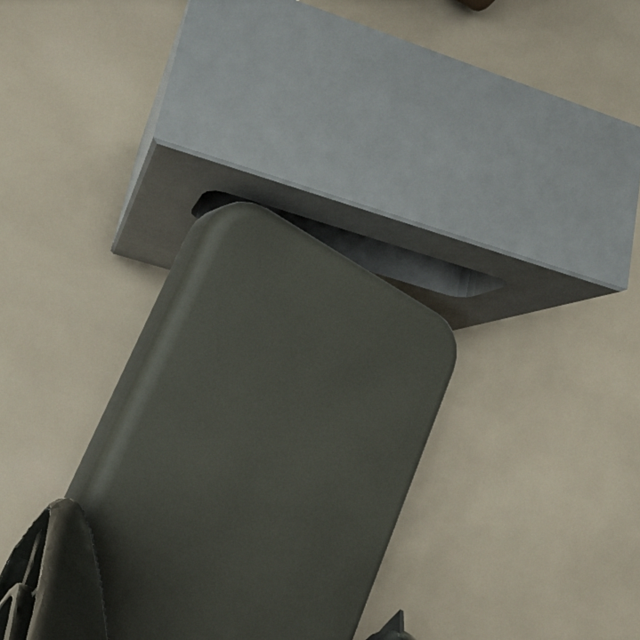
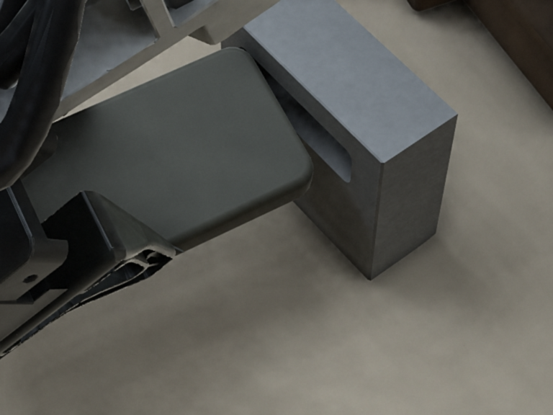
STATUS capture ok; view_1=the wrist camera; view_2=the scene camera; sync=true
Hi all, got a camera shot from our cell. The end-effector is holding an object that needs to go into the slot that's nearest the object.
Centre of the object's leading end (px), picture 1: (341, 264)
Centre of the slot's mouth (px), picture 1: (347, 248)
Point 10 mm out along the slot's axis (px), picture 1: (337, 301)
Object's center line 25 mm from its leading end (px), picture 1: (287, 393)
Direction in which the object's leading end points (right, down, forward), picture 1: [0.41, -0.90, 0.18]
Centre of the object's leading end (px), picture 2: (281, 113)
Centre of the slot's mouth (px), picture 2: (293, 113)
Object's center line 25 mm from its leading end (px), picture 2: (211, 144)
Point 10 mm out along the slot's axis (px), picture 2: (268, 129)
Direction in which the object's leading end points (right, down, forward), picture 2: [0.88, -0.41, 0.22]
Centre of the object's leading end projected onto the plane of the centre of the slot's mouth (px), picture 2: (290, 107)
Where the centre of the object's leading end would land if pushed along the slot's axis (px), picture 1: (345, 243)
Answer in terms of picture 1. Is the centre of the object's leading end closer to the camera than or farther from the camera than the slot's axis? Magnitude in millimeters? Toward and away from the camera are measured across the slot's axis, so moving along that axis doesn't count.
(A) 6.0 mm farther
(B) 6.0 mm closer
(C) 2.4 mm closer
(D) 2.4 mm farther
C
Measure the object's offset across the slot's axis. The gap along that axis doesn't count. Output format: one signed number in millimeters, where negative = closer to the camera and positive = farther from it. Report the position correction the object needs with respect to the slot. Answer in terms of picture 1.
2.4
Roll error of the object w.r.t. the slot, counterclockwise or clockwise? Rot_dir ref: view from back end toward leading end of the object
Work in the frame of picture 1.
Clockwise
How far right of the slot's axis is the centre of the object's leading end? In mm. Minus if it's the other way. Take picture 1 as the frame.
-0.5
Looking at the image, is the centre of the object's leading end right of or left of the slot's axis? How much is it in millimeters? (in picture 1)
0.5 mm left
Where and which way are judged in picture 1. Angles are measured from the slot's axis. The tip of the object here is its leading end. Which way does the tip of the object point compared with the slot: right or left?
Right
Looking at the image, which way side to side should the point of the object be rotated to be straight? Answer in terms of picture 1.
Left
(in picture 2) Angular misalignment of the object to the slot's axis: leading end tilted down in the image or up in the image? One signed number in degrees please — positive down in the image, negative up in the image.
+7
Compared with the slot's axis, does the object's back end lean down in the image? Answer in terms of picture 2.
No
